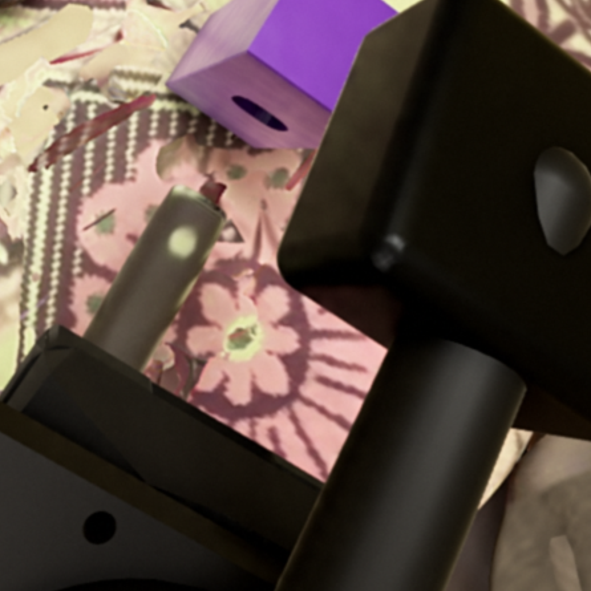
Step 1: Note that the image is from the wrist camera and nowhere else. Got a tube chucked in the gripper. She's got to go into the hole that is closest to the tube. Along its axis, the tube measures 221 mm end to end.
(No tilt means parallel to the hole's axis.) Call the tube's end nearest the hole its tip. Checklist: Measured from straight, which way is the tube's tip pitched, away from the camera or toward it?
The tip is pitched 4° away from the camera.

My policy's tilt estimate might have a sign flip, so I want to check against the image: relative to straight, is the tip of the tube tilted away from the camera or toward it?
The tip is tilted away from the camera.

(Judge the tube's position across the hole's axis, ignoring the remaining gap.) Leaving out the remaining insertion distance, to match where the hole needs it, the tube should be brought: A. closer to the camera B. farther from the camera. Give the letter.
B

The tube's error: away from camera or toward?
Toward the camera.

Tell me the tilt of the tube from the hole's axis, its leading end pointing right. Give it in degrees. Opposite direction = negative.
-1

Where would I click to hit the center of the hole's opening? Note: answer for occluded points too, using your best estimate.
[259, 113]

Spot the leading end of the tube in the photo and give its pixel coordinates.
[201, 198]

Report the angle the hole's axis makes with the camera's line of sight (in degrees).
76 degrees

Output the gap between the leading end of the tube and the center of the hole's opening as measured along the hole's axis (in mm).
33.3 mm

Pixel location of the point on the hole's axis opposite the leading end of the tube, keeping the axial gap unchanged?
[205, 203]

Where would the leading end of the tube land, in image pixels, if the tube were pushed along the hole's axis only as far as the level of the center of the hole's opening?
[258, 105]

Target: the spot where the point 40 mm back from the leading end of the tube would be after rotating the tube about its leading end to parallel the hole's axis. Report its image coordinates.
[126, 322]

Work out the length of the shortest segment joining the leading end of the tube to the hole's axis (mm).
9.5 mm
